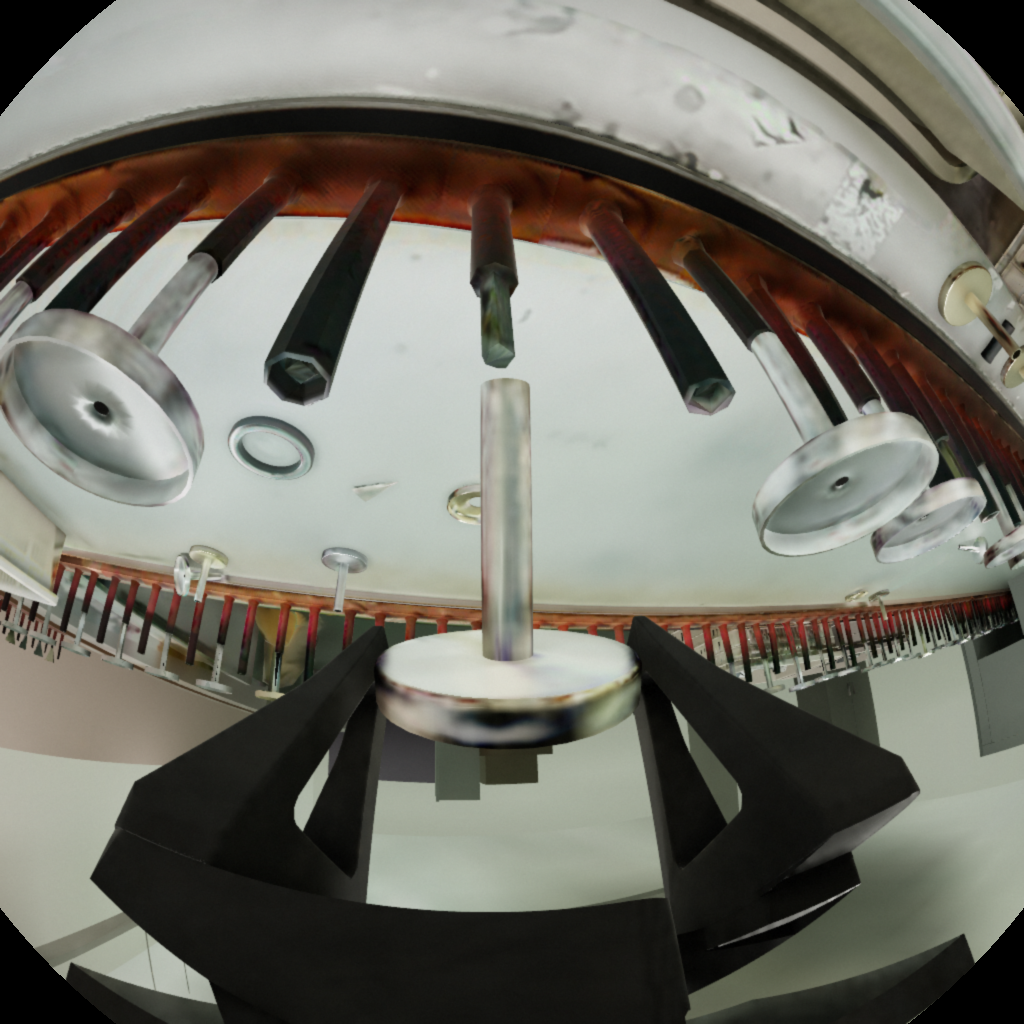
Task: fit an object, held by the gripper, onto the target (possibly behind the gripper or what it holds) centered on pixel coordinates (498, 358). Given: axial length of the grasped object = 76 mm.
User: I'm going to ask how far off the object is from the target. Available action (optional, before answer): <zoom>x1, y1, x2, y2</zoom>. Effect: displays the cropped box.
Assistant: <zoom>400, 280, 600, 480</zoom>
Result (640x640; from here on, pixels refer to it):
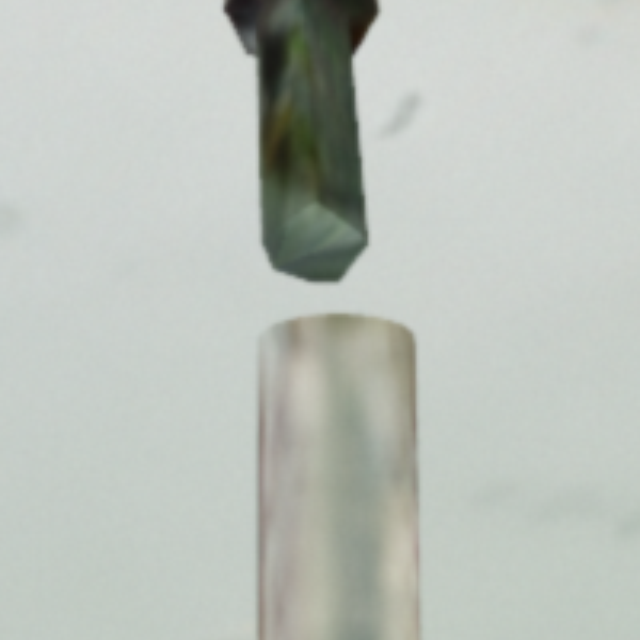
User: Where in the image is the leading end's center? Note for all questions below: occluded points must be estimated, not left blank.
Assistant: (336, 340)
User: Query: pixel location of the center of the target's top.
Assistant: (314, 251)
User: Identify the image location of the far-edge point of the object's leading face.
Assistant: (336, 364)
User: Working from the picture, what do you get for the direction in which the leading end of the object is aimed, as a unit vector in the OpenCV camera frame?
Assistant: [-0.01, -1.00, 0.05]
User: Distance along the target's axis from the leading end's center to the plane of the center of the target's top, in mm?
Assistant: 10 mm
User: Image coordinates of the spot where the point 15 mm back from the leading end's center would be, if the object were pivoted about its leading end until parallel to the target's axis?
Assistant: (339, 482)
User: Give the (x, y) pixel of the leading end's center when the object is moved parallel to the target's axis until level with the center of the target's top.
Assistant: (334, 258)
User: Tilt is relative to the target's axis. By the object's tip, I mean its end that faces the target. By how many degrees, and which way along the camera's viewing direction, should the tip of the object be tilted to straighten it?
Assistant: 28° away from the camera
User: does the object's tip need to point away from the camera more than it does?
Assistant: yes
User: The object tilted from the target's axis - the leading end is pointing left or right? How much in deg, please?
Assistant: 1° right
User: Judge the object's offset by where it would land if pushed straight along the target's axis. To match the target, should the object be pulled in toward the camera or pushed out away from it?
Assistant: Pulled in
